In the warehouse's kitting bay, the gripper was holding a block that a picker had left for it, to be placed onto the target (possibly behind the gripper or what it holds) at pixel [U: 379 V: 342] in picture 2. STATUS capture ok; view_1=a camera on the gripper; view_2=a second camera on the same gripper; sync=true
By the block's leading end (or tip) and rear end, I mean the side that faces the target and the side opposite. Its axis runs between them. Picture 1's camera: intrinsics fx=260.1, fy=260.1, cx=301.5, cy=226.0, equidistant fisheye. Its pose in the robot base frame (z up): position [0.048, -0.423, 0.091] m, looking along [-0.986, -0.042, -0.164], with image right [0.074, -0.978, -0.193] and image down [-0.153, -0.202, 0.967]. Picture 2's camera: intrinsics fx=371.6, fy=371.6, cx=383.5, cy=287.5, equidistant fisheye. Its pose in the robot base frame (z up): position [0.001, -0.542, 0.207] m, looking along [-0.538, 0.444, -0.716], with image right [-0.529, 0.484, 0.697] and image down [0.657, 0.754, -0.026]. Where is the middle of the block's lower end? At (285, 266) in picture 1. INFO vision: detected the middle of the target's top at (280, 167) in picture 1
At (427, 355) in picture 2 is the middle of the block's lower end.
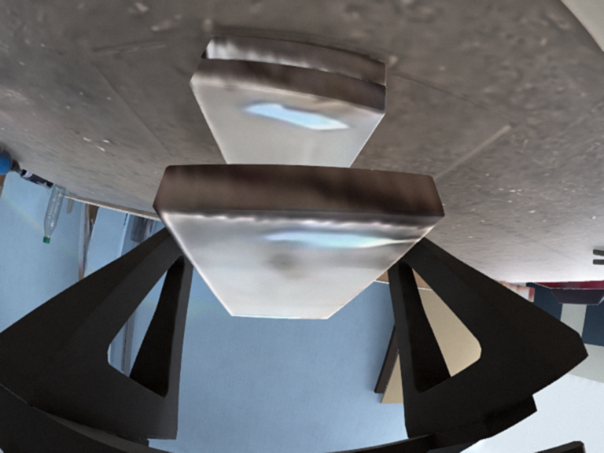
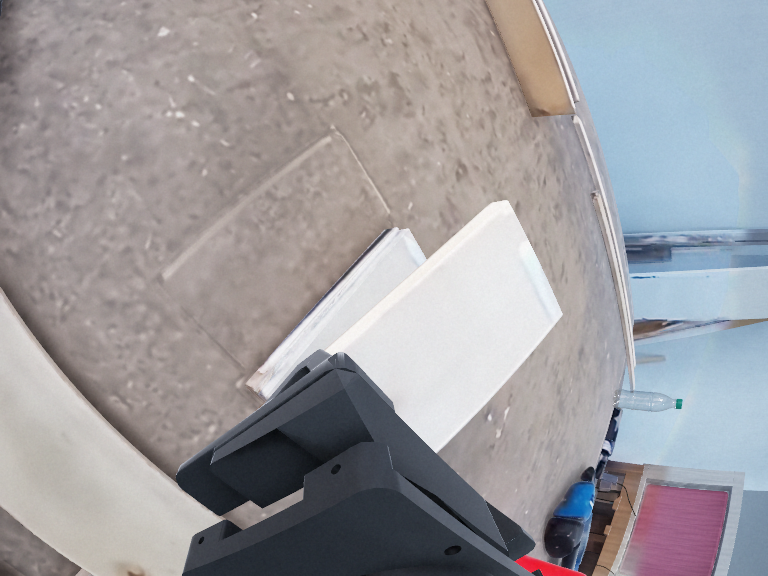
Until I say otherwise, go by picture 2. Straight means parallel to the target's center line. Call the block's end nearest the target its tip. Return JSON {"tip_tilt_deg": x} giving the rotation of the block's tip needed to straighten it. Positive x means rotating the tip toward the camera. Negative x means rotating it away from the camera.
{"tip_tilt_deg": 21}
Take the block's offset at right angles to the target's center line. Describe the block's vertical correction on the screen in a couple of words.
Move it up
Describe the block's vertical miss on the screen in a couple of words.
Too far down
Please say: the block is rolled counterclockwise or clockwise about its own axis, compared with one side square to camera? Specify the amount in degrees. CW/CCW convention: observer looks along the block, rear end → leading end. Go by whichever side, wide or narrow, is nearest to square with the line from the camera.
22° clockwise
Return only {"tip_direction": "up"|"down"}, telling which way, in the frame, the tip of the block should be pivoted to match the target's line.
{"tip_direction": "down"}
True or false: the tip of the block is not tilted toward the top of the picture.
False
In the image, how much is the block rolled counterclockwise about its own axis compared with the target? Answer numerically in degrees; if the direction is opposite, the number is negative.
-1
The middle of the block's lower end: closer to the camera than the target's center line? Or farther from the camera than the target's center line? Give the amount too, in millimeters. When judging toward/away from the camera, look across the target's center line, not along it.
22.4 mm closer
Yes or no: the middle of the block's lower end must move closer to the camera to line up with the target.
No
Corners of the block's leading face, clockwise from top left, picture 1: (163, 156), (432, 175), (327, 301), (231, 298)
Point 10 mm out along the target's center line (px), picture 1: (277, 182)
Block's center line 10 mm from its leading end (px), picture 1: (285, 285)
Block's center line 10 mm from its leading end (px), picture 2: (437, 360)
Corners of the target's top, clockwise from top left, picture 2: (409, 226), (453, 305), (345, 469), (264, 396)
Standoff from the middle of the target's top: 59.1 mm
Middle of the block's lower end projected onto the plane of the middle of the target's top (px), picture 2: (352, 345)
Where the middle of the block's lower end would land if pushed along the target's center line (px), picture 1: (307, 162)
